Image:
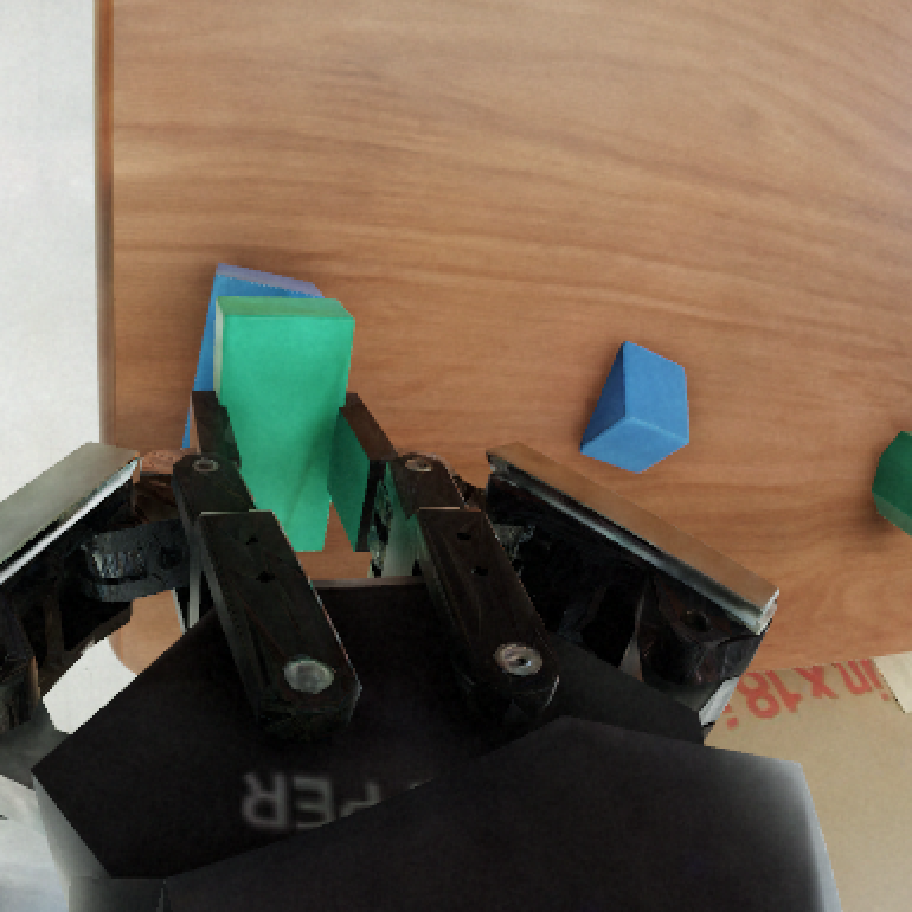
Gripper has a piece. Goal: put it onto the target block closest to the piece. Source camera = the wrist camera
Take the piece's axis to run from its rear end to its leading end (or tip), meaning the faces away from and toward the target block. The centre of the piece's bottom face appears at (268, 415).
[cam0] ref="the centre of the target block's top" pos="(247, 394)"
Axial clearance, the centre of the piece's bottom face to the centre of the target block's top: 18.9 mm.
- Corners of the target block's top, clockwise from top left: (214, 273), (326, 297), (275, 504), (172, 484)
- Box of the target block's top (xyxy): [172, 273, 326, 504]
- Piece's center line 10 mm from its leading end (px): (275, 435)
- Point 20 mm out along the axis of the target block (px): (248, 417)
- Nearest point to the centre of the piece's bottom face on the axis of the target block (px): (248, 415)
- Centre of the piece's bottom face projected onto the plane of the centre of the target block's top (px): (265, 394)
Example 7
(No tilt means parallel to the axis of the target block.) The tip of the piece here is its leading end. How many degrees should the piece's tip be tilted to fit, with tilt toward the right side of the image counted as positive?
6°
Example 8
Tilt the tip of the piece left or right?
Right
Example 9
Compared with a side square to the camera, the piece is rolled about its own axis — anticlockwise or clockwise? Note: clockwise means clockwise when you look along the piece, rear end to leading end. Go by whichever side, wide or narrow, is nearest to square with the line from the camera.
Clockwise
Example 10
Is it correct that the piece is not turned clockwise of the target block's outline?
Yes
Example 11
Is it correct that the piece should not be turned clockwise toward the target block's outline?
No
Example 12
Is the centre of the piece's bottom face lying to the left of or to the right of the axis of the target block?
Right
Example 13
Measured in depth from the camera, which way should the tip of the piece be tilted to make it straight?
Away from the camera
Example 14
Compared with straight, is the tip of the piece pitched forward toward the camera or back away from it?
The tip is pitched forward toward the camera.
